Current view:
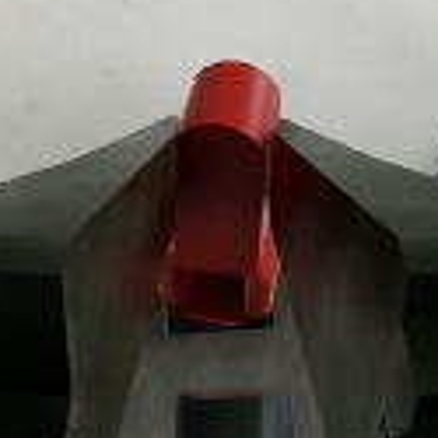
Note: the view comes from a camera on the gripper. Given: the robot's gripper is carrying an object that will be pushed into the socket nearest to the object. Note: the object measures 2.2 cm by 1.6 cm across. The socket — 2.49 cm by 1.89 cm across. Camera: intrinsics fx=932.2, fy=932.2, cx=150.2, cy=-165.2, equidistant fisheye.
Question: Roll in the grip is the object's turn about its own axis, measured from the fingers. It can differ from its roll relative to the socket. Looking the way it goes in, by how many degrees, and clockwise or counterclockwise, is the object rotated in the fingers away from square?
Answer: It's rotated 11.3° clockwise away from square.
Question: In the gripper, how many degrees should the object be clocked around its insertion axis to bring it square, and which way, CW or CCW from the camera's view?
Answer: 11.3° CCW
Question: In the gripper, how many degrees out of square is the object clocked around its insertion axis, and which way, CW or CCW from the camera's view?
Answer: 11.3° CW
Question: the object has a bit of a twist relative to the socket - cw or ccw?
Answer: cw
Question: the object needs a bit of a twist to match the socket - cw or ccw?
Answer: ccw
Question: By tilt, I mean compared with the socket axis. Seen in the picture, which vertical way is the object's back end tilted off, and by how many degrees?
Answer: Up, 22.6°
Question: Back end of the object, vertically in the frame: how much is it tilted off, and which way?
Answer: 22.6°, up
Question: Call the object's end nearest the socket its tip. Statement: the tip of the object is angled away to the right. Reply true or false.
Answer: false
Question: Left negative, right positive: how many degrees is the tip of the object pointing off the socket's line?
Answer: -1.8°
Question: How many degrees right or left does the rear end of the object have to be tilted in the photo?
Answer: 1.8° left.
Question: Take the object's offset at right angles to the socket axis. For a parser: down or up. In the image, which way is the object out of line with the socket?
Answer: down
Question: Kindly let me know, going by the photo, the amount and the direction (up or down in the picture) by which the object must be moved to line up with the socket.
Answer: Up, 2.0 mm
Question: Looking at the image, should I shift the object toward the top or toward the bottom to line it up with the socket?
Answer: Shift it toward the top of the image.
